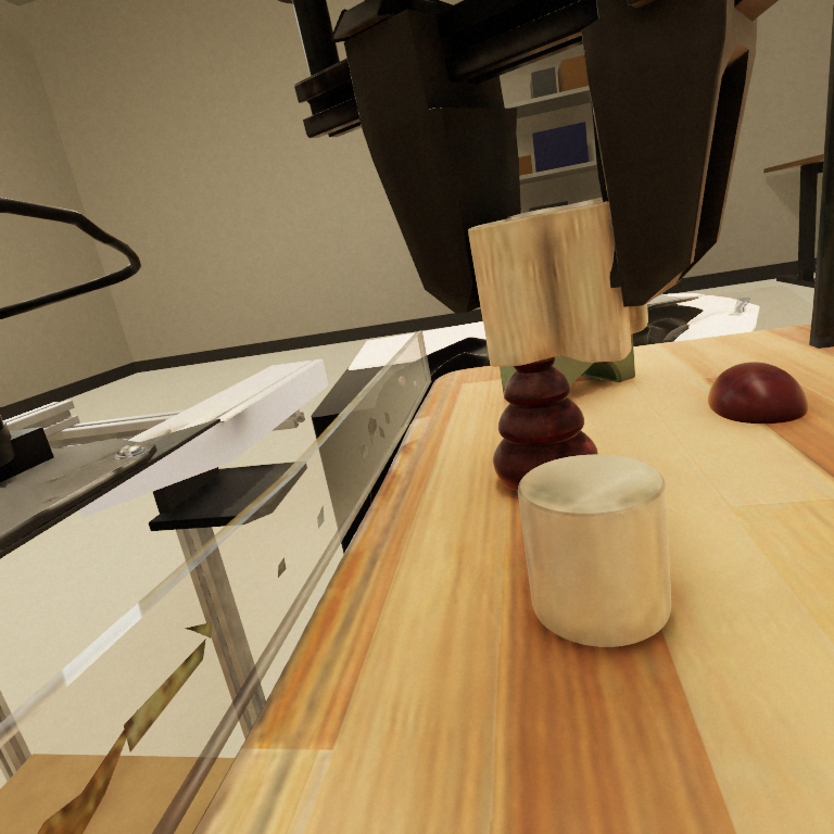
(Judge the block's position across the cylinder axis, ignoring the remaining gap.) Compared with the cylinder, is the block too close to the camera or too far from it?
Too close
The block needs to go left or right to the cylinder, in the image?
Right
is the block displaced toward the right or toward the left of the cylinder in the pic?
toward the left
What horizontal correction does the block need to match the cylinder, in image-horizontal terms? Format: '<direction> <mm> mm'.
right 0.9 mm
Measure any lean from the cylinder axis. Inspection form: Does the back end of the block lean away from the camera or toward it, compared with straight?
The back end leans 3.2° toward the camera.
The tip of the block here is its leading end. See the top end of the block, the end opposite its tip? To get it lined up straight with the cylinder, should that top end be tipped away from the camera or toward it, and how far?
Away from the camera, 3.2 degrees.
